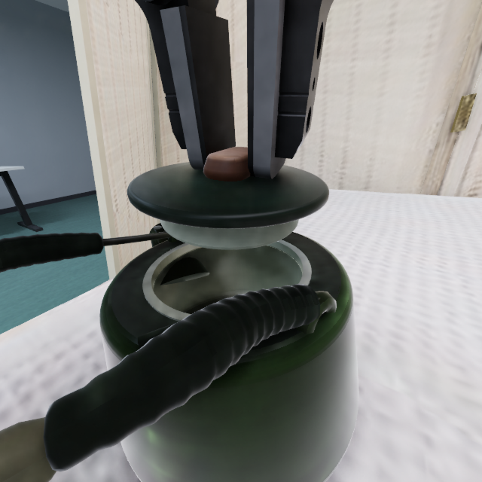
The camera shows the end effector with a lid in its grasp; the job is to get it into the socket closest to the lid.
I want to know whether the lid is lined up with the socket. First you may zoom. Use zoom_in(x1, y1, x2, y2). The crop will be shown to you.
zoom_in(140, 150, 400, 410)
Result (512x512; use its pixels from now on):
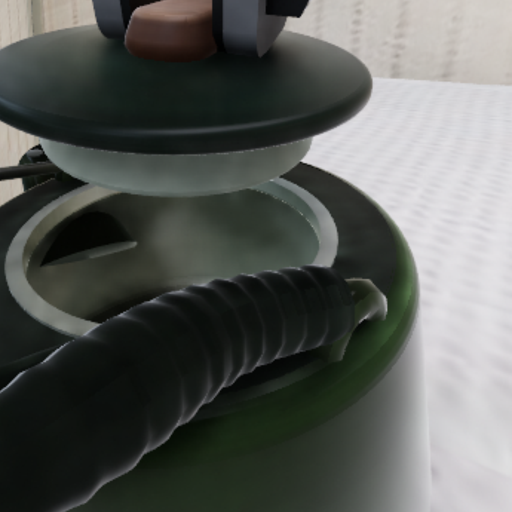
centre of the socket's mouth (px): (172, 223)
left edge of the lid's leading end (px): (43, 132)
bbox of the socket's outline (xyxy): [22, 167, 321, 325]
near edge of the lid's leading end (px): (185, 201)
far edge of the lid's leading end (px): (173, 86)
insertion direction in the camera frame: [0.06, 0.91, 0.41]
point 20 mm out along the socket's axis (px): (162, 121)
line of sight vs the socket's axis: 60.2 deg
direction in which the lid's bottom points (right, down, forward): [-0.02, 0.86, 0.51]
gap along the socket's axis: 17.0 mm
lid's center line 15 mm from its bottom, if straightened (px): (170, 43)
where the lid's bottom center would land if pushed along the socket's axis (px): (185, 212)

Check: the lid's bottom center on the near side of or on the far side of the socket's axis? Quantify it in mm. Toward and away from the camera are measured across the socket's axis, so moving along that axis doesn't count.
3.9 mm to the far side

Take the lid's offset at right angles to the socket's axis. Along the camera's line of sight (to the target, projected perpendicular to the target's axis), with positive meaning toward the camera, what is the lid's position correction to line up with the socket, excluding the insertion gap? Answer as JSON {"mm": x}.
{"mm": 3.9}

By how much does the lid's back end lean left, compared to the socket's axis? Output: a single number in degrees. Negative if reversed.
-4.0

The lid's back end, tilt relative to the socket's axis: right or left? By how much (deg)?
4.0 deg right

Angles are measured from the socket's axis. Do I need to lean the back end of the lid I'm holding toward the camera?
No.

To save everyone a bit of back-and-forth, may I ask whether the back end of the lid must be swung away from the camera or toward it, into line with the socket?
Away
